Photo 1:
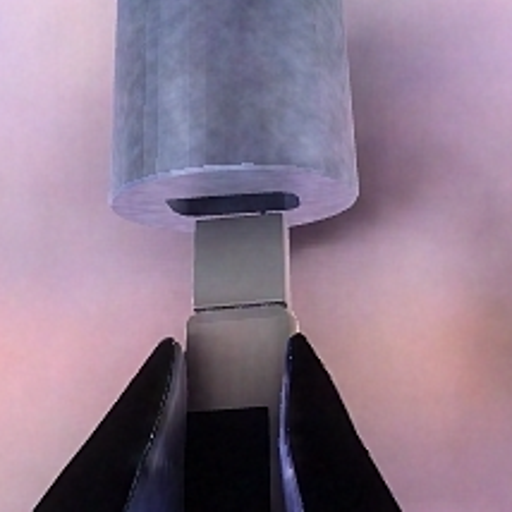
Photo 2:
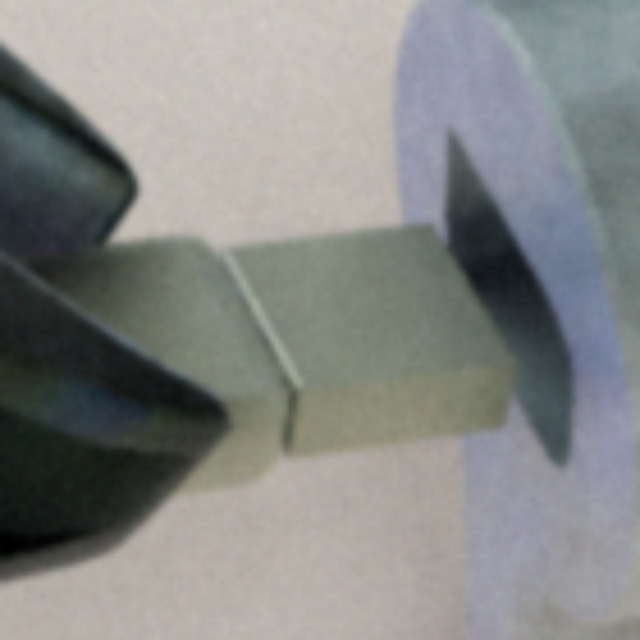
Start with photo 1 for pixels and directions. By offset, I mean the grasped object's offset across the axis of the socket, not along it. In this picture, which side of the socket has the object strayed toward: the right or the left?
It has strayed toward the right.
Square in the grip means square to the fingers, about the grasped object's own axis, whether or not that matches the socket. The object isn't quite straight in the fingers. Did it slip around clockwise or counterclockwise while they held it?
It slipped around counterclockwise, 6.2 degrees.
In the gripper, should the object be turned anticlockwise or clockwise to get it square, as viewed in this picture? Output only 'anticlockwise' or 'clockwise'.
clockwise
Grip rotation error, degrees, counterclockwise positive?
+6.2°
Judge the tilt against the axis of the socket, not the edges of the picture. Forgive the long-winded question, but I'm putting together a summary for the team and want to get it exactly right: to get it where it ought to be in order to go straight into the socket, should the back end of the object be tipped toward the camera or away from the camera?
Away
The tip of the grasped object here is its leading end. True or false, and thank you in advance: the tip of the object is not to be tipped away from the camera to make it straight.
True
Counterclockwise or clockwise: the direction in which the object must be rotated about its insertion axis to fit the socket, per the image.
clockwise
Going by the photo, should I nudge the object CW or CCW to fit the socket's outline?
Nudge it 4.2° CW.
